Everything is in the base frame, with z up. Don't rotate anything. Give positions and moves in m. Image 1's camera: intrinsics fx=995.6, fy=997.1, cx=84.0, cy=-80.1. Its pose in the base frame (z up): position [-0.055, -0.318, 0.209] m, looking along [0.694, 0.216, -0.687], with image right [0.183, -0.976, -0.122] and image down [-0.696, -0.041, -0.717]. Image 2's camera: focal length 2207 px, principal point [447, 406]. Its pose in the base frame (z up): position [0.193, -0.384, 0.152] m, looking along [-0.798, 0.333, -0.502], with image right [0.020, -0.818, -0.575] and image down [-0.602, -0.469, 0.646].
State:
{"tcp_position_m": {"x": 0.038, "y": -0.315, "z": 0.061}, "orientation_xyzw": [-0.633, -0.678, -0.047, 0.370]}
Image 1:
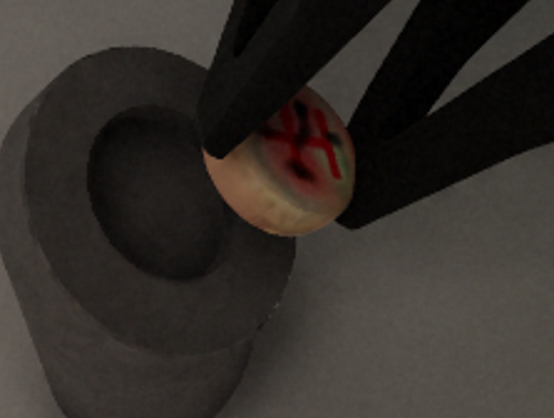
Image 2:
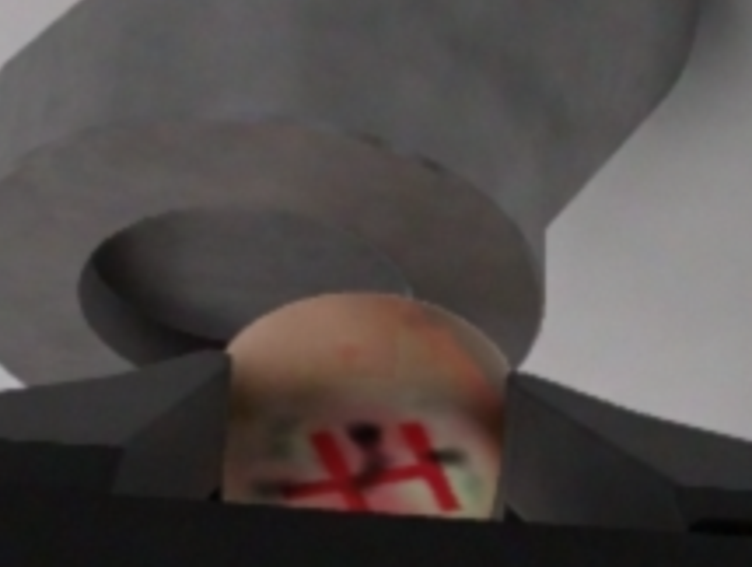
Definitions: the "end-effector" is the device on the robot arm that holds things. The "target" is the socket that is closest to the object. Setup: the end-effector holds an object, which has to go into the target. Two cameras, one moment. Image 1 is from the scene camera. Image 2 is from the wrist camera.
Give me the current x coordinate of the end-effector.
0.038 m
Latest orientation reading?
[-0.633, -0.678, -0.047, 0.370]
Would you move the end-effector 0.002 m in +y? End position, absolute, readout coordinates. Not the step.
{"x": 0.038, "y": -0.313, "z": 0.061}
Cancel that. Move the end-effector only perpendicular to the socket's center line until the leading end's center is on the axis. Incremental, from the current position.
{"x": -0.005, "y": 0.010, "z": 0.006}
